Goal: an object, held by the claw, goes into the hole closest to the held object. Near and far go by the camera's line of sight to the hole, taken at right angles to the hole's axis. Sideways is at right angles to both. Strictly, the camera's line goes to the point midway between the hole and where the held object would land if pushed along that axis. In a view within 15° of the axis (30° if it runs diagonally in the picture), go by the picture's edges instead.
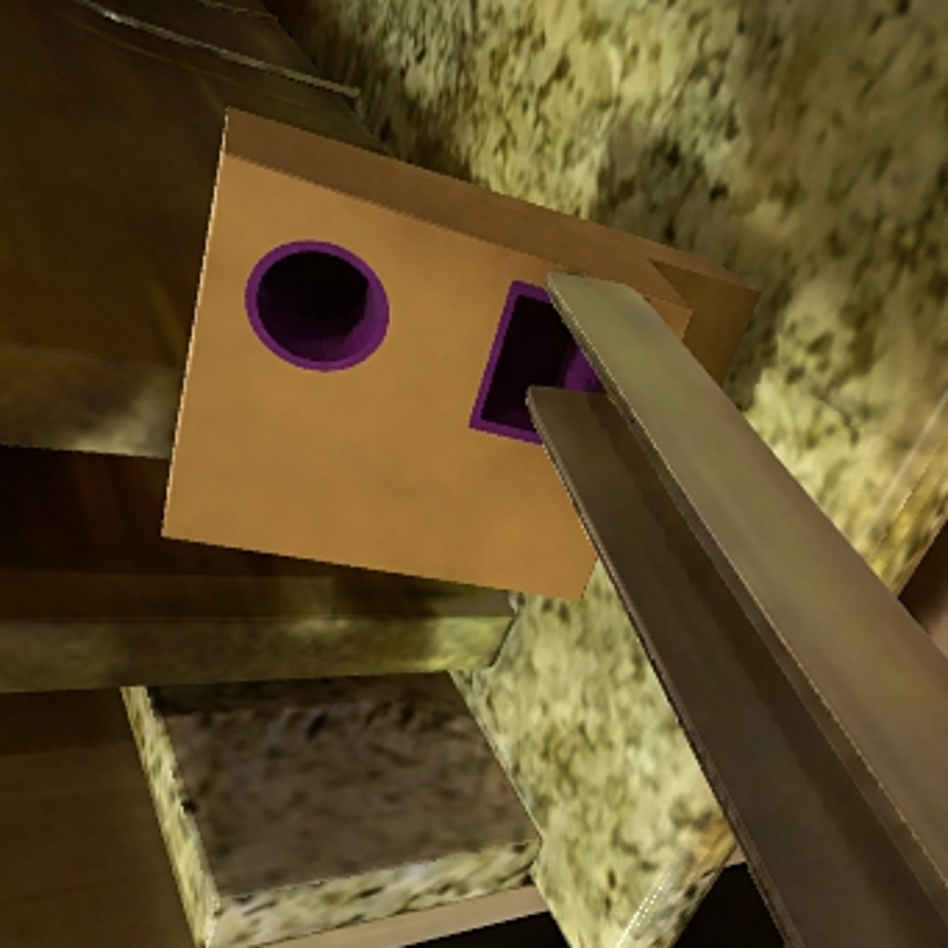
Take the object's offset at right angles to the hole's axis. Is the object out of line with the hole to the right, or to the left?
right
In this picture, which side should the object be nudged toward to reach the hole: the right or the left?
It should be nudged toward the left.
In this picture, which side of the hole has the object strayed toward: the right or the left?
It has strayed toward the right.
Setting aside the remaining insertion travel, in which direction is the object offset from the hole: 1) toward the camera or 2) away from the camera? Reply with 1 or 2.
1
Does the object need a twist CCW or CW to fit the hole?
It needs an 8° twist CW.
